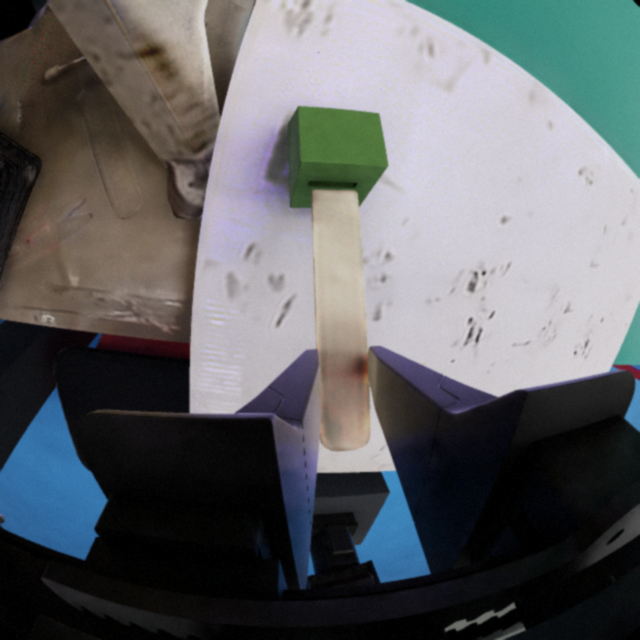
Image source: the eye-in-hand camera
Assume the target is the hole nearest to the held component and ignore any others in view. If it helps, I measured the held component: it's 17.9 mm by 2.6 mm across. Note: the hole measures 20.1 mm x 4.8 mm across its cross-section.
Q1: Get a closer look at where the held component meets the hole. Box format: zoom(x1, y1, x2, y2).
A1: zoom(200, 160, 460, 420)
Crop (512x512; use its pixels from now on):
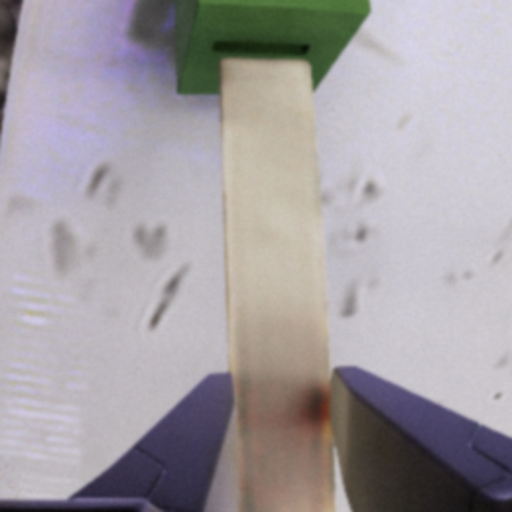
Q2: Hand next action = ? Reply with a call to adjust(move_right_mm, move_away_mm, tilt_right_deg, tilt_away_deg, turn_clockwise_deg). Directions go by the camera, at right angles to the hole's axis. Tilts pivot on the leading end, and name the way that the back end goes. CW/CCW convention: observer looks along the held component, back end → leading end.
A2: adjust(-0.4, 5.2, 1, 3, 5)
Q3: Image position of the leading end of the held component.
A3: (264, 60)
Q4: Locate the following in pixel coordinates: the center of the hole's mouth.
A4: (261, 48)
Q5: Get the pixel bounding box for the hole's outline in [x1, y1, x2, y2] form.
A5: [211, 41, 310, 55]
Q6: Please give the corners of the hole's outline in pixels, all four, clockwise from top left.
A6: (214, 41), (310, 45), (304, 55), (211, 51)
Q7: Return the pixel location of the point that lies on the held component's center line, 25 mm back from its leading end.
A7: (271, 178)
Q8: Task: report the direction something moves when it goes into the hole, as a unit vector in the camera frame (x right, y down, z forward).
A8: [-0.06, -0.99, 0.08]
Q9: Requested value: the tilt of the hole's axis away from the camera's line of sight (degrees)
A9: 62.1
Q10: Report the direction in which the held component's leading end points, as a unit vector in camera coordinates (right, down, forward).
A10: [-0.04, -0.99, 0.14]
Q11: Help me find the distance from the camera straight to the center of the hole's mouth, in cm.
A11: 13.9 cm
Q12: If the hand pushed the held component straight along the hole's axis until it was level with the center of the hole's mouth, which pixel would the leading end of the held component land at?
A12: (262, 36)
